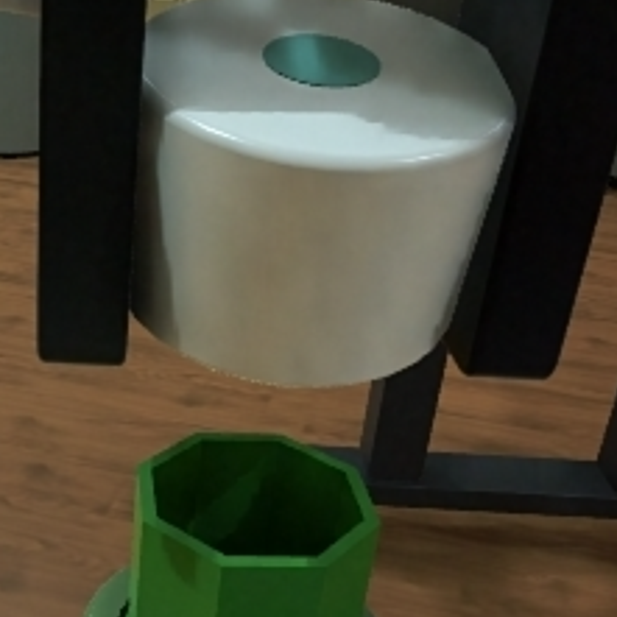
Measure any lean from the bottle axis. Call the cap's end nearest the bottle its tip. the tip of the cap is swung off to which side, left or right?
left

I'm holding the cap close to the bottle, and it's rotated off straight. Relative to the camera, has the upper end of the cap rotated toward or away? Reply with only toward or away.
toward

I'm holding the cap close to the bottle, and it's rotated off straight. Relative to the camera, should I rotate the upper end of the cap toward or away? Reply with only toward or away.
away
